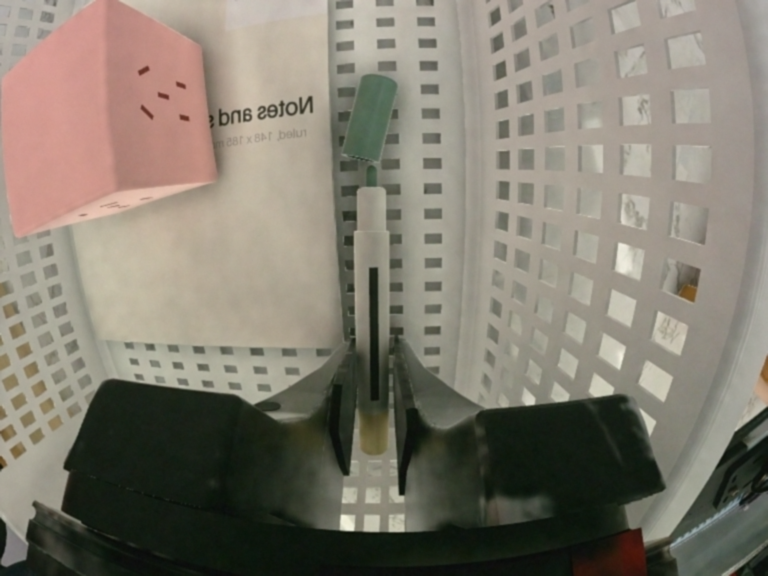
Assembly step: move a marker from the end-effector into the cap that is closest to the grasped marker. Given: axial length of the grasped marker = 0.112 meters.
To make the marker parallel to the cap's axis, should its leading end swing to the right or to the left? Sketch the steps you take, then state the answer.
Leading end at (371,165)
50 mm back along its center line: (372,306)
If it were straight, that would be at (341,300)
The difference has a component of 30.5 px to the right
At about 2.73 px/mm, that's 30.5 / 2.73 = 11.2 mm
Its back end leans asin(11.2 / 50) = 13° that way, so its leading end points to the left
Answer: Right
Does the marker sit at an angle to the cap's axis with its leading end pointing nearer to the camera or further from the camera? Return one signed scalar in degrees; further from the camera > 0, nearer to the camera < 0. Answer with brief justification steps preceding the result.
If it were straight, the marker would be seen about 86° from end-on
It's seen about 81° from end-on
Its back end leans 86 - 81 = 5° nearer to the camera, so its leading end points further from the camera
Answer: +5
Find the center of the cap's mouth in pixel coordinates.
(360,158)
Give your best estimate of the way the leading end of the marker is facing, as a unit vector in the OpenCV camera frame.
[0.00, -0.98, -0.19]
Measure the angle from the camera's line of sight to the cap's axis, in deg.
86
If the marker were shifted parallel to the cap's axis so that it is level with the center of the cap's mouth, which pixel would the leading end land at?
(372,161)
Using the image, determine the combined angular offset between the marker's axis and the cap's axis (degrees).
14
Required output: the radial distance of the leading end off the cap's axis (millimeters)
4.4
